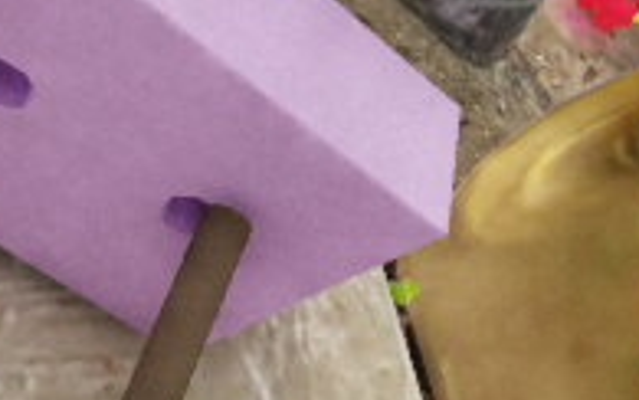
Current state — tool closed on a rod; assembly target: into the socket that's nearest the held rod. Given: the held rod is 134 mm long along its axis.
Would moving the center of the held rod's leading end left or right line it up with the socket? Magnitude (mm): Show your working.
Leading end at [228, 218], socket at [194, 218]
Gap along the axis ≈ 1.3 mm
Pushed straight in, it lands at [229, 214]
Its miss has a component of 32.0 px right
Scale that way ≈ 4.15 px/mm
Offset = 32.0 / 4.15 = 7.7 mm
Final answer: 7.7 mm left

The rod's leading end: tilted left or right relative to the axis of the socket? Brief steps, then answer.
Leading end at [228, 218]
30 mm back along its center line: [183, 325]
If it were straight, that would be at [199, 322]
The difference has a component of 14.9 px left
At about 4.51 px/mm, that's 14.9 / 4.51 = 3.3 mm
Its rear end leans asin(3.3 / 30) = 6° that way, so its leading end points right
Final answer: right

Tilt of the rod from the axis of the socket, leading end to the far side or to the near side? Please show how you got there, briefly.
If it were straight, the rod would be seen about 51° from end-on
It's seen about 59° from end-on
Its rear end leans 59 - 51 = 8° to the far side, so its leading end points to the near side
Final answer: near side

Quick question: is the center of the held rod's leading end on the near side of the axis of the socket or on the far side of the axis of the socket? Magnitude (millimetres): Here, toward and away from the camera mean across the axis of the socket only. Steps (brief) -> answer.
Leading end at [228, 218], socket at [194, 218]
Gap along the axis ≈ 1.3 mm
Pushed straight in, it lands at [229, 214]
Its miss has a component of 13.2 px to the near side
Scale that way ≈ 2.61 px/mm
Offset = 13.2 / 2.61 = 5.1 mm
Final answer: 5.1 mm to the near side

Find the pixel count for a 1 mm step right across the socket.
4.1
